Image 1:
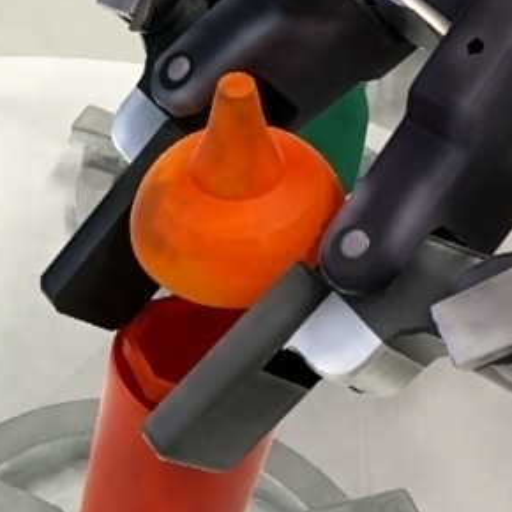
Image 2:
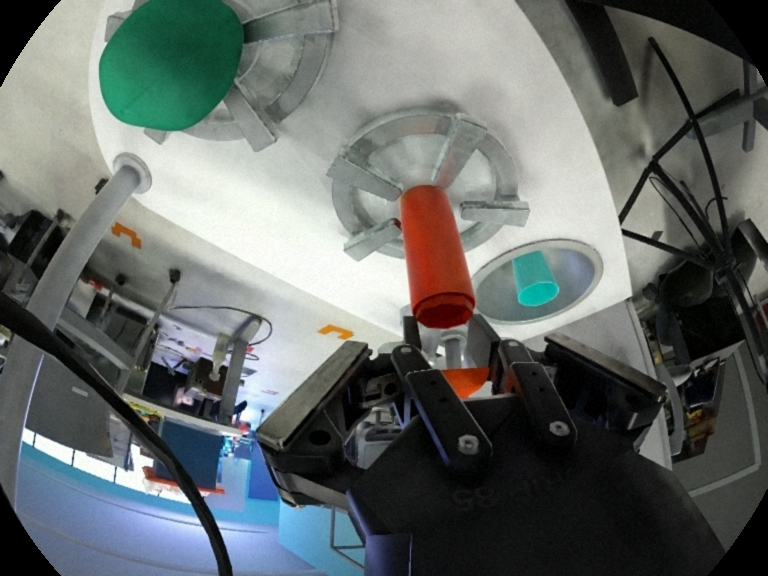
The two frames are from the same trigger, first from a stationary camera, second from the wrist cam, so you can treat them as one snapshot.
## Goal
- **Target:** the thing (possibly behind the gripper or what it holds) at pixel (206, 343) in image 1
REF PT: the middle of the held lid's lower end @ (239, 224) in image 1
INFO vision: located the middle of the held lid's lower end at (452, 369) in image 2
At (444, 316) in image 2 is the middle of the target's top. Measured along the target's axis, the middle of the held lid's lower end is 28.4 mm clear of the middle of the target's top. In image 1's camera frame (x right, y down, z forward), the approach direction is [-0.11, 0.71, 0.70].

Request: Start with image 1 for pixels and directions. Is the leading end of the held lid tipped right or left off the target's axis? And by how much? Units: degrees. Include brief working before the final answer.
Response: Leading end at (239, 224)
20 mm back along its center line: (234, 129)
If it were straight, that would be at (262, 117)
The difference has a component of 25.2 px left
At about 6.79 px/mm, that's 25.2 / 6.79 = 3.7 mm
Its rear end leans asin(3.7 / 20) = 11° that way, so its leading end points right
Answer: Right, 11 degrees
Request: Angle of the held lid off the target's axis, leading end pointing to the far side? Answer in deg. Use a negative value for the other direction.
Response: 11
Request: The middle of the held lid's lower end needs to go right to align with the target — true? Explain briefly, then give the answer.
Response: Leading end at (239, 224), target at (206, 343)
Gap along the axis ≈ 28.4 mm
Pushed straight on, it lands at (211, 349)
Its miss has a component of 5.7 px right
Scale that way ≈ 5.54 px/mm
Offset = 5.7 / 5.54 = 1.0 mm
Answer: No
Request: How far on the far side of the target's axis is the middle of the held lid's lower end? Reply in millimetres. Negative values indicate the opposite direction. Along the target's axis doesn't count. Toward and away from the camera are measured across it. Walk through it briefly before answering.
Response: Image 1: leading end at (239, 224), target at (206, 343)
Image 2: leading end at (452, 369), target at (444, 316)
Let g be the gap along the axis, d the offset away from image 1's camera, and s the offset to the right in image 1
s ≈ 1.0 mm
In image 1 it looks 19.9 mm out along the axis: 0.74 g + 0.68 d = 19.9
In image 2 it looks 25.3 mm out along the axis: 0.88 g - 0.38 d - 0.28 s = 25.3
Solving: g = 28.4 mm, d = -1.6 mm
Answer: -1.6
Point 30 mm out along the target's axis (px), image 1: (235, 209)
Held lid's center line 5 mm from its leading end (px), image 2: (452, 380)
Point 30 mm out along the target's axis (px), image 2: (448, 372)
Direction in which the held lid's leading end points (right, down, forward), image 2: [0.01, -0.95, 0.32]
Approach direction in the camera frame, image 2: [0.03, -0.83, 0.56]
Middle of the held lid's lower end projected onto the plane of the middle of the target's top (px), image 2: (448, 317)
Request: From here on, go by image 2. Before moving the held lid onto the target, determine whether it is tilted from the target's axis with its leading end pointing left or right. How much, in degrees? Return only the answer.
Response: Right, 2 degrees
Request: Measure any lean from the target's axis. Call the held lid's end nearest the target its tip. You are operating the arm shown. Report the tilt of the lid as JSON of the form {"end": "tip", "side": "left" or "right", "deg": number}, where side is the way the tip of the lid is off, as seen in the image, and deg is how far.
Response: {"end": "tip", "side": "right", "deg": 2}
